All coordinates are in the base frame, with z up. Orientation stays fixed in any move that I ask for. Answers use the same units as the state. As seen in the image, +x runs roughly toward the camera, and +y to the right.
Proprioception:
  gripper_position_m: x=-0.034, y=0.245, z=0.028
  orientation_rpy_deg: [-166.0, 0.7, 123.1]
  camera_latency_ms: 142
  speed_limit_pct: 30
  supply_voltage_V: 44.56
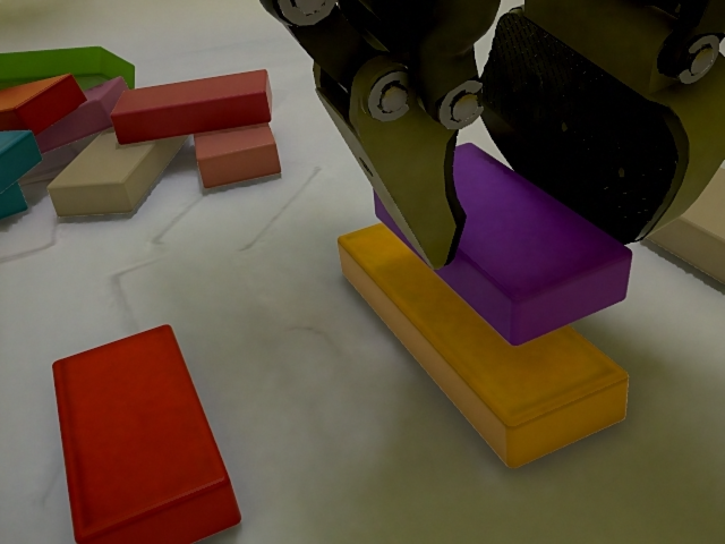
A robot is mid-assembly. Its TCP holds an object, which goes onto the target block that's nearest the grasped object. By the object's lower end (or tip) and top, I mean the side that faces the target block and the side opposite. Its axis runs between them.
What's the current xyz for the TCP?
x=-0.034, y=0.245, z=0.028
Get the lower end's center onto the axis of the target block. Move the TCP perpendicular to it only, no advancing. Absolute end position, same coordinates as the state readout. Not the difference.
x=-0.035, y=0.237, z=0.028
